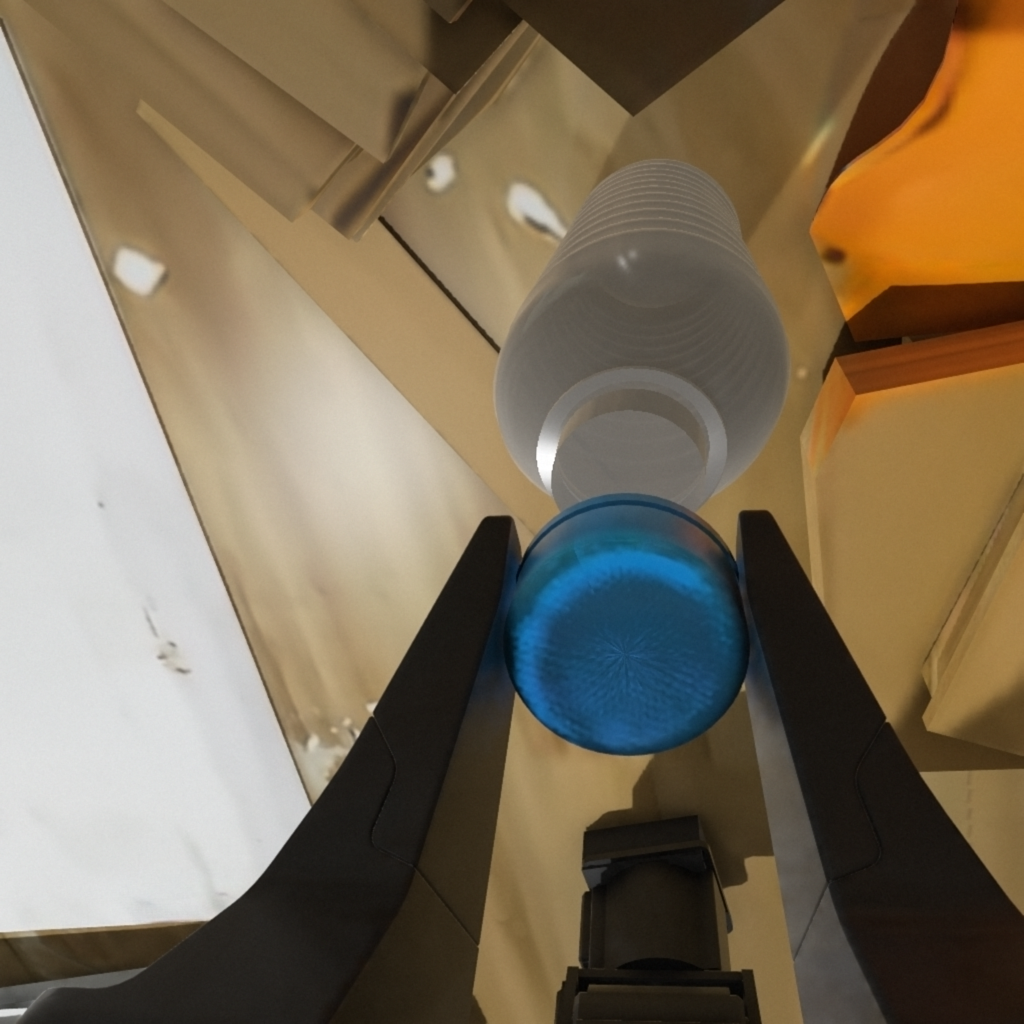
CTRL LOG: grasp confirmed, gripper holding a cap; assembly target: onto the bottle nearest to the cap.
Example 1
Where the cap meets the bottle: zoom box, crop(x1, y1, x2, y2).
crop(430, 320, 870, 760)
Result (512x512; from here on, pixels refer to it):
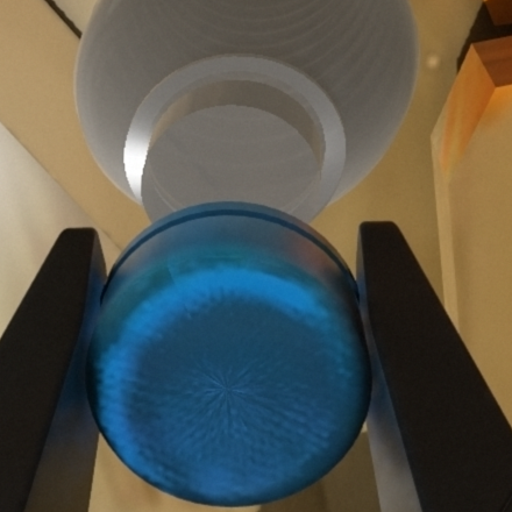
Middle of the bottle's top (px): (229,187)
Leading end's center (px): (229,327)
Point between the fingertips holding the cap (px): (213,247)
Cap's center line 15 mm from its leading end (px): (227,384)
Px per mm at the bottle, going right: 6.9
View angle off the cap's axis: 24.4°
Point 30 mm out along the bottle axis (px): (228,297)
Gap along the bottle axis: 33.8 mm
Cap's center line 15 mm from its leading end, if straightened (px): (229,403)
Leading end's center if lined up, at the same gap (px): (228,314)
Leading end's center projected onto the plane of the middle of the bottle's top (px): (230,199)
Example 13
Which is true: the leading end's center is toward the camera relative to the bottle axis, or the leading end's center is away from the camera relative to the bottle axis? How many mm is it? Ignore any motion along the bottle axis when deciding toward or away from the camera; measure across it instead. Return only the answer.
Away, 1.9 mm
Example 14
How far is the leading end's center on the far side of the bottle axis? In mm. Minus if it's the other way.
1.9
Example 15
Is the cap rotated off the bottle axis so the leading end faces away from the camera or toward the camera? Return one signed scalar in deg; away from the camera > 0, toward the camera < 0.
9.2
